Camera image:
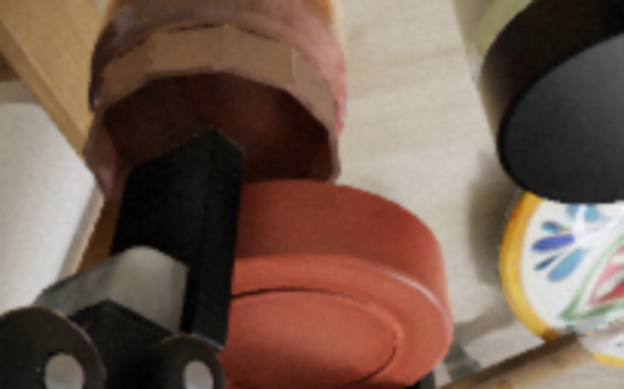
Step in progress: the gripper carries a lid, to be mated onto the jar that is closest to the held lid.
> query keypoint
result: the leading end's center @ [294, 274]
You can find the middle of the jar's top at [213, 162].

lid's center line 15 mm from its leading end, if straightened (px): [296, 347]
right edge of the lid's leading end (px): [441, 280]
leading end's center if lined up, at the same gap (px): [207, 238]
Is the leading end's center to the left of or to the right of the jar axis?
right
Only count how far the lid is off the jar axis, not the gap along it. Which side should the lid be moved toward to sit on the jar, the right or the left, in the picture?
left
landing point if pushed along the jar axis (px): [293, 200]
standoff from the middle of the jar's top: 18 mm
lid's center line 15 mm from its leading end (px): [293, 348]
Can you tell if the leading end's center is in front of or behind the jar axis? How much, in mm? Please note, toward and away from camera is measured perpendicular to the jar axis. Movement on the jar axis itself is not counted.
behind, 11 mm
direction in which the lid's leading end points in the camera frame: [0.00, -0.74, 0.68]
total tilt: 2°
